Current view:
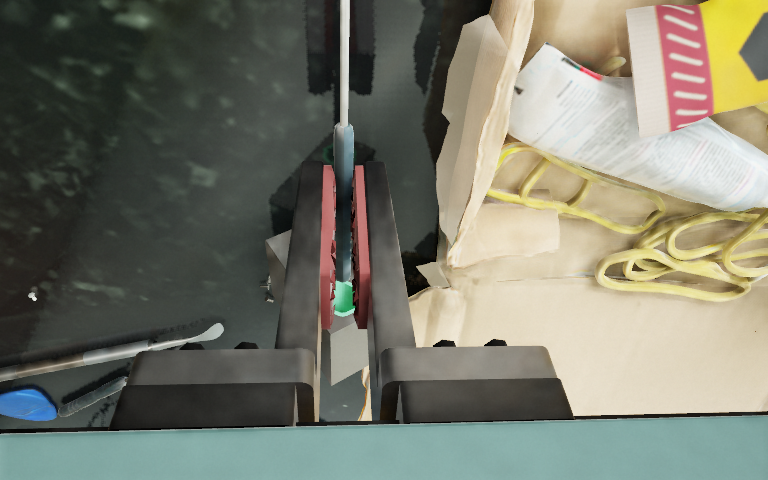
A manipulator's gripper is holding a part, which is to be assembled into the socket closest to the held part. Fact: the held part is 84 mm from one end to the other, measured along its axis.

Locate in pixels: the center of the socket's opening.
(342, 297)
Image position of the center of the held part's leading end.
(342, 278)
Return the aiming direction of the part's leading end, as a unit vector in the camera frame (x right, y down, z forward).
[-0.06, 0.72, 0.69]
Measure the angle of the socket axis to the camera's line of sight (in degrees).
36.0
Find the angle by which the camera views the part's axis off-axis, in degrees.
42.7
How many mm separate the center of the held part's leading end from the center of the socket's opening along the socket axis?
7.1 mm
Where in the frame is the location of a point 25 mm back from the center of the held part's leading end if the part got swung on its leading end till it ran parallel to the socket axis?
(342, 219)
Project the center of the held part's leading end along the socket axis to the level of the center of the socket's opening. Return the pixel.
(342, 293)
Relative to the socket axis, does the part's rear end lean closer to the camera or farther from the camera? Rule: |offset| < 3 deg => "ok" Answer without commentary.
Farther
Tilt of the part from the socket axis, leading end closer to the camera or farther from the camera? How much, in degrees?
4.9 deg closer
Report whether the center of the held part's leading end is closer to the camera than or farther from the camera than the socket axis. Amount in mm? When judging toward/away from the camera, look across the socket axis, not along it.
1.5 mm farther
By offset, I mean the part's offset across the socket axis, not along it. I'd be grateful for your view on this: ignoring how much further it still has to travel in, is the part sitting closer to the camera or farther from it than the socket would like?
farther
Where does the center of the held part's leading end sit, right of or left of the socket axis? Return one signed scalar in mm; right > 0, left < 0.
0.1
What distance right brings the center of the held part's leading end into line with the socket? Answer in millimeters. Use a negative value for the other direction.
-0.1
